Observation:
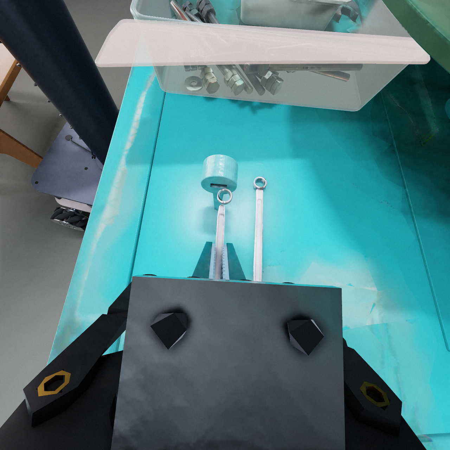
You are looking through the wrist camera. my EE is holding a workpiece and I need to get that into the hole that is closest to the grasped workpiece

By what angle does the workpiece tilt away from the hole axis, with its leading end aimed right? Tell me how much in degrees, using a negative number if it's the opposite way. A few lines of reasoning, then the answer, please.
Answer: Leading end at (225, 189)
50 mm back along its center line: (221, 252)
If it were straight, that would be at (220, 251)
The difference has a component of 1.3 px right
At about 1.37 px/mm, that's 1.3 / 1.37 = 0.9 mm
Its tail end leans asin(0.9 / 50) = 1° that way, so its leading end points left
Answer: -1
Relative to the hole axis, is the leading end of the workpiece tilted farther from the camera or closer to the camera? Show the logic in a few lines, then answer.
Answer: If it were straight, the workpiece would be seen about 61° from end-on
It's seen about 69° from end-on
Its tail end leans 69 - 61 = 8° farther from the camera, so its leading end points closer to the camera
Answer: Closer
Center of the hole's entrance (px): (218, 186)
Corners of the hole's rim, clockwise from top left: (210, 183), (227, 184), (226, 188), (210, 187)
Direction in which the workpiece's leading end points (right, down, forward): [0.06, -0.98, 0.19]
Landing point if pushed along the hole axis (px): (225, 186)
